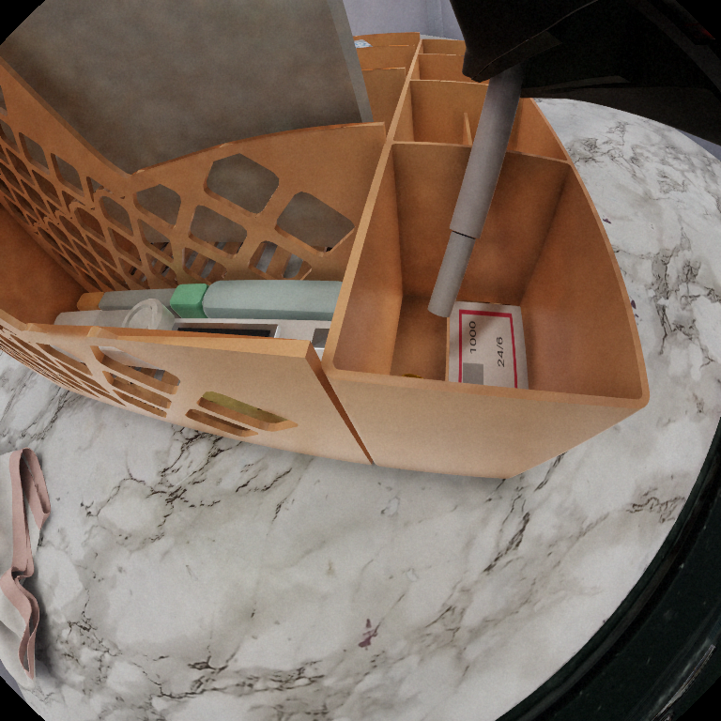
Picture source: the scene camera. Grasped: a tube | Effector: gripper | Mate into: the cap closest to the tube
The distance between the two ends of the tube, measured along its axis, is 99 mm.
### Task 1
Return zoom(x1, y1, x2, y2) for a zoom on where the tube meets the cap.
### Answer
zoom(310, 190, 560, 440)
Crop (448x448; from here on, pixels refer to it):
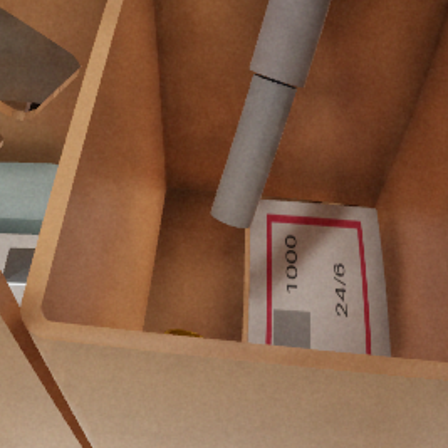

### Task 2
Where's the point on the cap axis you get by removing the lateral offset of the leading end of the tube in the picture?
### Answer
(226, 214)

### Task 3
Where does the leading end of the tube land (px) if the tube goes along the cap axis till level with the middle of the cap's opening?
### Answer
(191, 347)

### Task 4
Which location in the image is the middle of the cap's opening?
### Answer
(188, 339)

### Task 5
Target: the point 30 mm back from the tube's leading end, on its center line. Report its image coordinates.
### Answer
(283, 55)

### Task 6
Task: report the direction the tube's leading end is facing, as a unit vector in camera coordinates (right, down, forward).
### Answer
[-0.22, 0.84, 0.49]

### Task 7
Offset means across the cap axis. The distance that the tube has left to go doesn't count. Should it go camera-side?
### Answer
No.

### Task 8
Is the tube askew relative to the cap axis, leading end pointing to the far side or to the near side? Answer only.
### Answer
far side

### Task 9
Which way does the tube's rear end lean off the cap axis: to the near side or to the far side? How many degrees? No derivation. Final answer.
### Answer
near side, 9°

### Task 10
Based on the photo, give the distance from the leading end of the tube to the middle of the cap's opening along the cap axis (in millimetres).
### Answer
25.4 mm

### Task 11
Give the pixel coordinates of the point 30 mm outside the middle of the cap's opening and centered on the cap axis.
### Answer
(233, 190)

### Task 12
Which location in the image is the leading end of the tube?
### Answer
(230, 218)

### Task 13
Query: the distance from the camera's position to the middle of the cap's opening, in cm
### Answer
11.5 cm

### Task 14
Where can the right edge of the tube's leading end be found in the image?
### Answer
(251, 225)

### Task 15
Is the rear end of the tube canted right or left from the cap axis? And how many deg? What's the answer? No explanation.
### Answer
right, 2°
